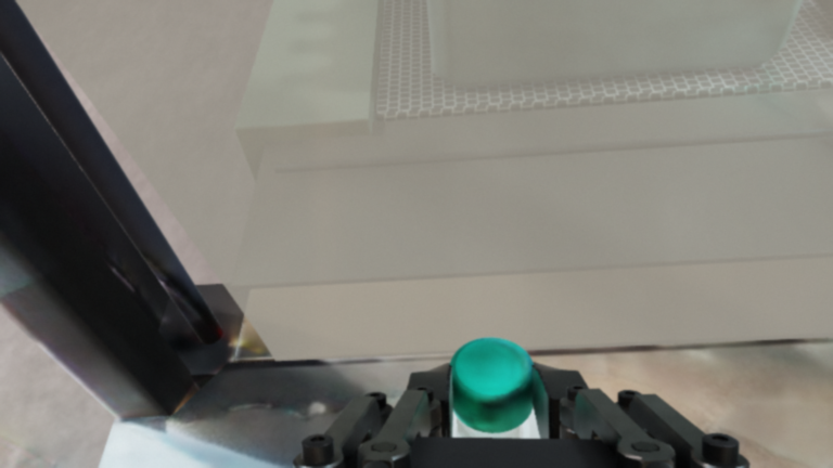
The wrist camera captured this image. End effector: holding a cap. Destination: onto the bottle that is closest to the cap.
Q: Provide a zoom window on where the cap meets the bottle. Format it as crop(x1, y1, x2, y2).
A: crop(430, 338, 560, 468)
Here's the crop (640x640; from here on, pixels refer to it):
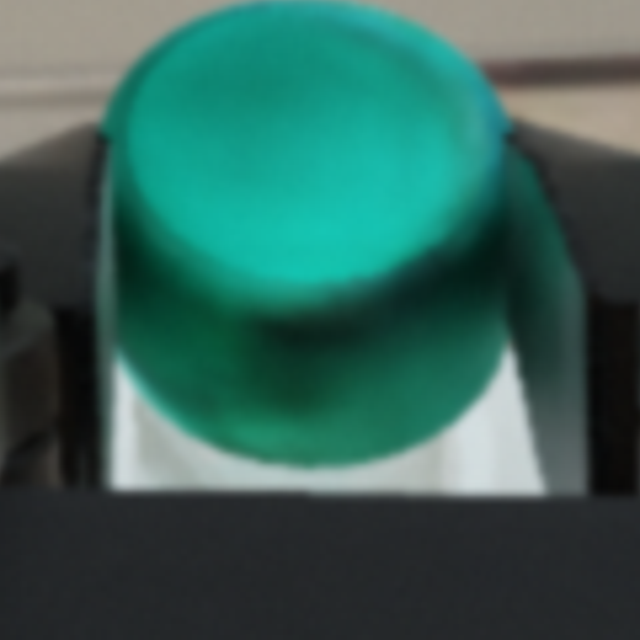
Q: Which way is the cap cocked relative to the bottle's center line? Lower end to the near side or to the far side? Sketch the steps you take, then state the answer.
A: If it were straight, the cap would be seen about 27° from end-on
It's seen about 39° from end-on
Its tail end leans 39 - 27 = 12° to the far side, so its lower end points to the near side
=> Near side
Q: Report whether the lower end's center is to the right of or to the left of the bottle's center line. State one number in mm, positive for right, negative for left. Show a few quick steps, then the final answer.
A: Lower end at x=305, y=296, bottle at x=293, y=355
Gap along the axis ≈ 9.3 mm
Pushed straight on, it lands at x=304, y=352
Its miss has a component of 11.2 px right
Scale that way ≈ 13.05 px/mm
Offset = 11.2 / 13.05 = 0.9 mm
=> +0.9
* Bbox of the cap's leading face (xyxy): [101, 140, 513, 470]
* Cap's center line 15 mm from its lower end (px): x=306, y=162
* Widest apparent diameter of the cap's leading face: 413 px
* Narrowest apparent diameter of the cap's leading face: 330 px
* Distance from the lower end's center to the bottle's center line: 0.9 mm
